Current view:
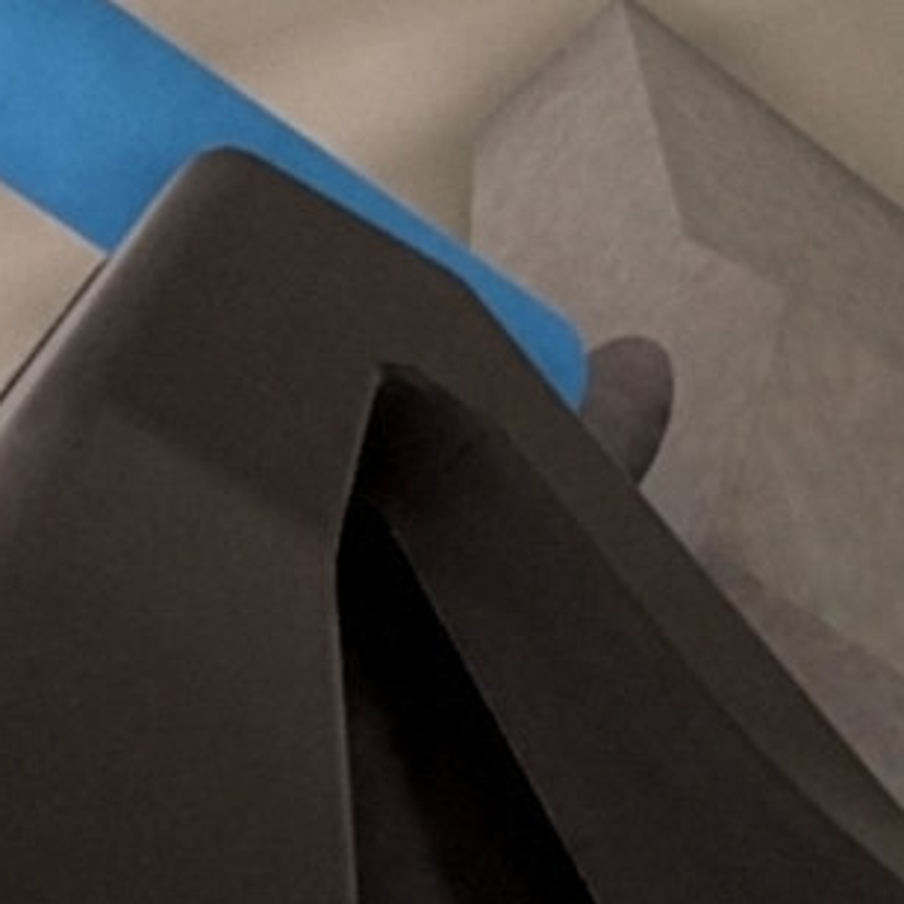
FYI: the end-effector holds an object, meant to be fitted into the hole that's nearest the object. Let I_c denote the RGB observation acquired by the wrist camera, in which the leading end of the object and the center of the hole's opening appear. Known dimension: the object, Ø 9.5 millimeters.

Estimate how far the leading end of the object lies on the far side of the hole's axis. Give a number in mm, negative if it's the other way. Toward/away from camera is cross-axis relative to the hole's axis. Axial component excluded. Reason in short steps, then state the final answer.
Leading end at [526, 414], hole at [582, 448]
Gap along the axis ≈ 8.4 mm
Pushed straight in, it lands at [653, 498]
Its miss has a component of 86.4 px toward the camera
Scale that way ≈ 10.28 px/mm
Offset = 86.4 / 10.28 = 8.4 mm
So: -8.4

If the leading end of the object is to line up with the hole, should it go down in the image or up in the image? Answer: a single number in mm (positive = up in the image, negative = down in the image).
0.2

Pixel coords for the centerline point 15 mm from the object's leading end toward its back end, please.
[283, 246]

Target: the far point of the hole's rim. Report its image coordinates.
[530, 413]
